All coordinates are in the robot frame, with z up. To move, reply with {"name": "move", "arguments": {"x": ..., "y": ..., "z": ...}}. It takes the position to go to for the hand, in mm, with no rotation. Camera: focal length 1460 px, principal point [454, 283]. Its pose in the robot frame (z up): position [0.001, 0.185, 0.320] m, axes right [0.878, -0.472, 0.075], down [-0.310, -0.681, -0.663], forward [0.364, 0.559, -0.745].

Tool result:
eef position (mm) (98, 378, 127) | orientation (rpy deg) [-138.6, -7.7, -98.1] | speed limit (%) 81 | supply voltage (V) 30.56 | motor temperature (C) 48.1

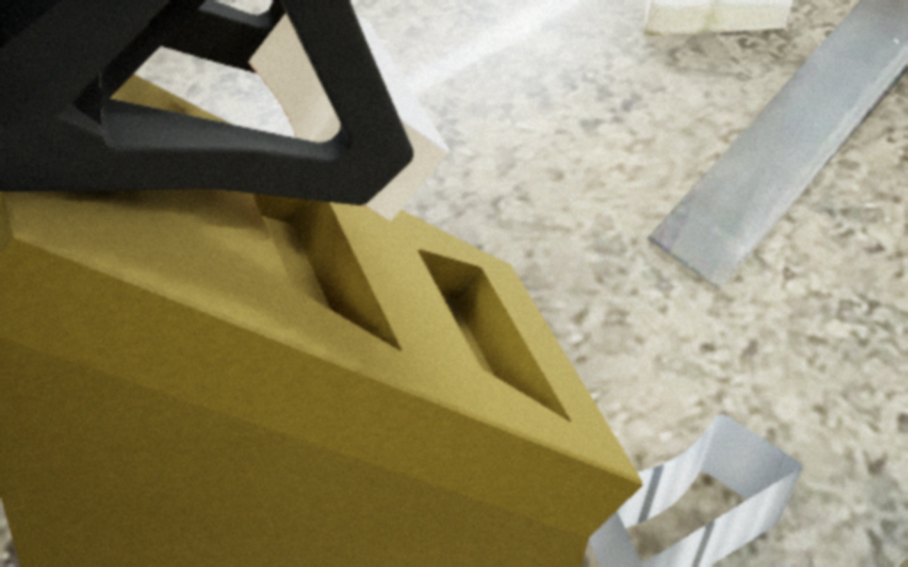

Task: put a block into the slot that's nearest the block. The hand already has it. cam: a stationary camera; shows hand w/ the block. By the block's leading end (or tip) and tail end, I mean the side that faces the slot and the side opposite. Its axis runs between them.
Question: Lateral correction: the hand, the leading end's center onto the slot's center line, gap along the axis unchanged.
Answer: {"name": "move", "arguments": {"x": 101, "y": 363, "z": 124}}

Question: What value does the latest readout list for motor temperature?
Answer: 48.1 C

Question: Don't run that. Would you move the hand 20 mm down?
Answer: {"name": "move", "arguments": {"x": 98, "y": 378, "z": 107}}
